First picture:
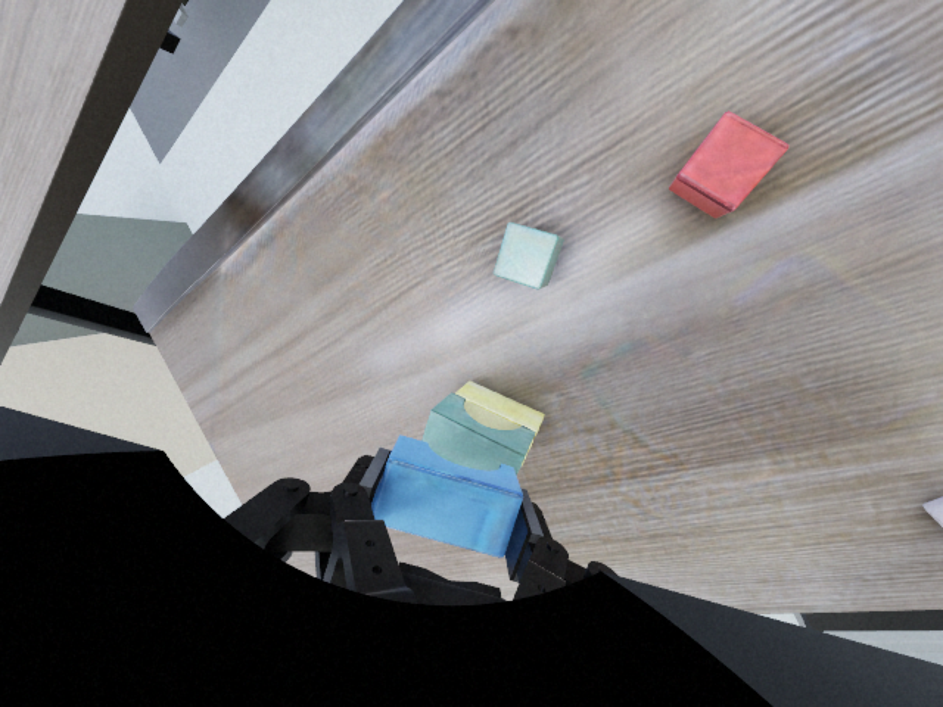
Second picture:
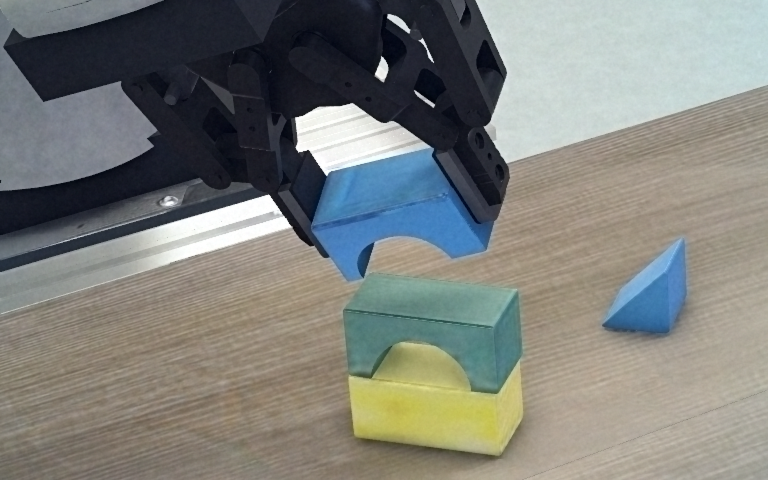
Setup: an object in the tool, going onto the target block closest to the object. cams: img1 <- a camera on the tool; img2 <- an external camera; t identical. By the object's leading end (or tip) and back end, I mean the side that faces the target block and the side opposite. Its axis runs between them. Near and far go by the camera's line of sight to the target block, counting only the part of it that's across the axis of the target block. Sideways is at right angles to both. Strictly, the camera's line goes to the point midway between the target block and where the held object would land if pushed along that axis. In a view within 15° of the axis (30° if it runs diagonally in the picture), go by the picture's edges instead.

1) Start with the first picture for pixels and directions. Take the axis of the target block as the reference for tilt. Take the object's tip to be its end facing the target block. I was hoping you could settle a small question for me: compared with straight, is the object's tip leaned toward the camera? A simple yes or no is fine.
No
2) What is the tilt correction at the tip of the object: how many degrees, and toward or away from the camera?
23.2° toward the camera
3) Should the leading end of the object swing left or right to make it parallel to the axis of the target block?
right
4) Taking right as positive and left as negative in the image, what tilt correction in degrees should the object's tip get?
14.7°
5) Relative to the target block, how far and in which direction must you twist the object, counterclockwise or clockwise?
Twist it 1.6° clockwise.
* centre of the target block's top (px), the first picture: [468, 452]
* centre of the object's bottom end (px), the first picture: [448, 478]
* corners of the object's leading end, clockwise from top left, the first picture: [399, 434], [514, 467], [496, 520], [382, 489]
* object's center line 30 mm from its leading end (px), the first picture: [447, 509]
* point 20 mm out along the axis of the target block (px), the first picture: [453, 471]
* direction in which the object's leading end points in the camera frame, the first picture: [-0.05, -0.08, 1.00]
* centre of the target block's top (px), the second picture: [430, 298]
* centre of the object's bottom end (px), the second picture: [424, 237]
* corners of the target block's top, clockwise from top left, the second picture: [368, 270], [519, 287], [494, 328], [341, 309]
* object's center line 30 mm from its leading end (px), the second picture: [385, 184]
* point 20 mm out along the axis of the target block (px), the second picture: [426, 253]
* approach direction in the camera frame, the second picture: [0.08, 0.87, 0.49]
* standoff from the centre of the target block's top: 26.8 mm
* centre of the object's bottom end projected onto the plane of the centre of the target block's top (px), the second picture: [429, 298]
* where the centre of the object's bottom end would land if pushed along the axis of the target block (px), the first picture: [468, 451]
